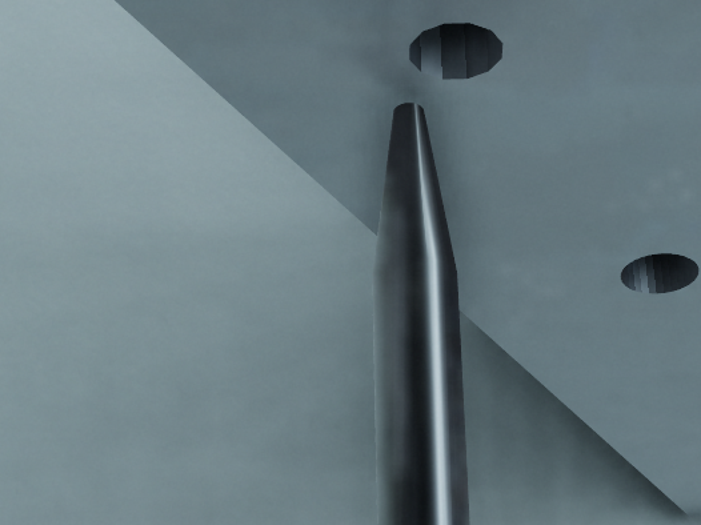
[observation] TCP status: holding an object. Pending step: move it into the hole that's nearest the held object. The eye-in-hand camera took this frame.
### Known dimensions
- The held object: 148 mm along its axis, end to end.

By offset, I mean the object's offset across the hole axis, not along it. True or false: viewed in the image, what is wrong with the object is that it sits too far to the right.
False
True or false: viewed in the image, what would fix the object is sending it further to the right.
True
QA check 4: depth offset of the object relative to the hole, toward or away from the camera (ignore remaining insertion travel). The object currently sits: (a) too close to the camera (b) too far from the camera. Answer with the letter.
b
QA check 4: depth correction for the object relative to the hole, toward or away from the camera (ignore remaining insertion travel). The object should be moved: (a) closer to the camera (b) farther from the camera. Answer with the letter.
a
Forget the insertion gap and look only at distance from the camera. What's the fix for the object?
Move it toward the camera.
